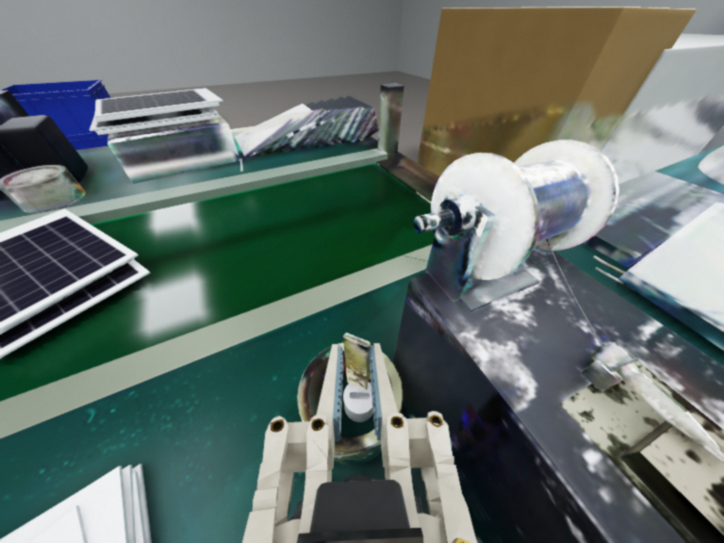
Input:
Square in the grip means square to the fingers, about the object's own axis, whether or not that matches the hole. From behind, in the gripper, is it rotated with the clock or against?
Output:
with

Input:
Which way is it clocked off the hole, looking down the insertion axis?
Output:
Clockwise

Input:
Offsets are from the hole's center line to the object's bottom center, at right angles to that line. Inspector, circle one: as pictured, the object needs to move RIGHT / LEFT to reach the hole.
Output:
Right
